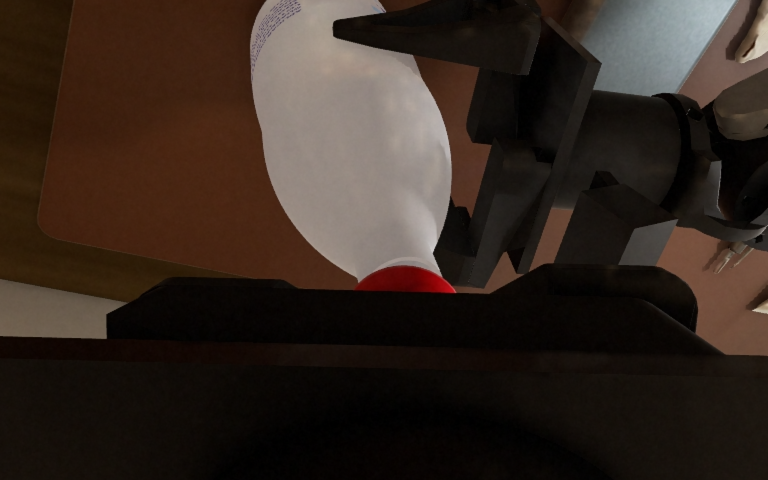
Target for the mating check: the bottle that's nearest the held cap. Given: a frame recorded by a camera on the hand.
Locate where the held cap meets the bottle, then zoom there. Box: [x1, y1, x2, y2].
[280, 130, 550, 400]
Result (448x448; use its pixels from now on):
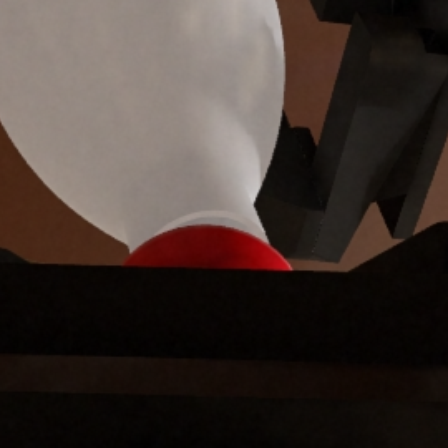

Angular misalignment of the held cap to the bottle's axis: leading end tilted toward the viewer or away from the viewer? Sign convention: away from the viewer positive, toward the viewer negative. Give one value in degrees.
14

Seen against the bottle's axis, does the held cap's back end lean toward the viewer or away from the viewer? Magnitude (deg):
14° toward

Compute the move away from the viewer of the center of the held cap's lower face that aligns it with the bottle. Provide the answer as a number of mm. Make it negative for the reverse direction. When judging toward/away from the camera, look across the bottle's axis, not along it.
9.4

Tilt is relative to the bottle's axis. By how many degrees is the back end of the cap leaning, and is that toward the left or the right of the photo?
9°, toward the left.

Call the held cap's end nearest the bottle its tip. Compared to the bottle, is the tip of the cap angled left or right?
Right.

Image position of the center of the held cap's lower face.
(205, 312)

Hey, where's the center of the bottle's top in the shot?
(204, 267)

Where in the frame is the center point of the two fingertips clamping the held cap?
(204, 351)
